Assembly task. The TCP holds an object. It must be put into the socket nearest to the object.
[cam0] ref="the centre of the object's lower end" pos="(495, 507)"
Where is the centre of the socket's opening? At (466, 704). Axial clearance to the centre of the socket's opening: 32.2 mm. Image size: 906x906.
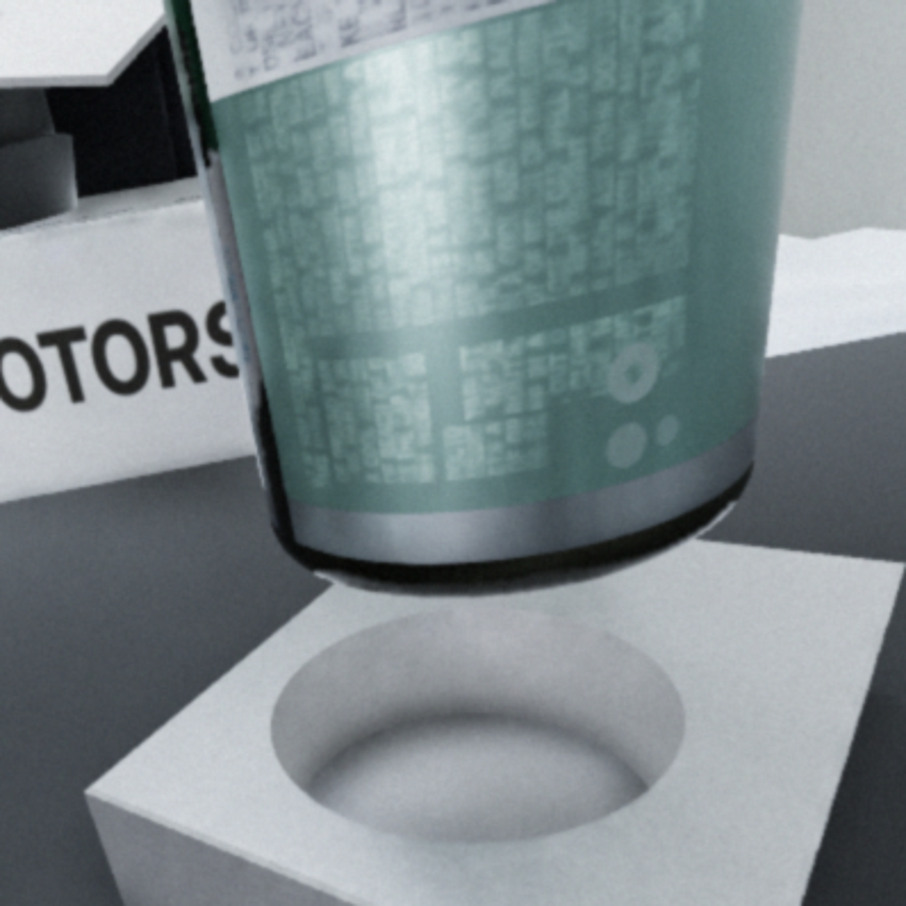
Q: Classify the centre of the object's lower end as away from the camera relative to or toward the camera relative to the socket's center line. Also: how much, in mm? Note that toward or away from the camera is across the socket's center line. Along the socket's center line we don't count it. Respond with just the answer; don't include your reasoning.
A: Away, 3.0 mm

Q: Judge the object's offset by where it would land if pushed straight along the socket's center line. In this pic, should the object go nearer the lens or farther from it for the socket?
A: Nearer

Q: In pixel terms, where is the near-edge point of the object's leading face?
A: (500, 606)

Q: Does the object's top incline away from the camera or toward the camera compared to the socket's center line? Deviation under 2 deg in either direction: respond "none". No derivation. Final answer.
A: none

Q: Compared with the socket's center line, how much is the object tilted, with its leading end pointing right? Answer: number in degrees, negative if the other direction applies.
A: 3.0

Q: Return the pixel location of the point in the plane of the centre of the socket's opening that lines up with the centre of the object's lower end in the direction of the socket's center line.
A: (495, 693)
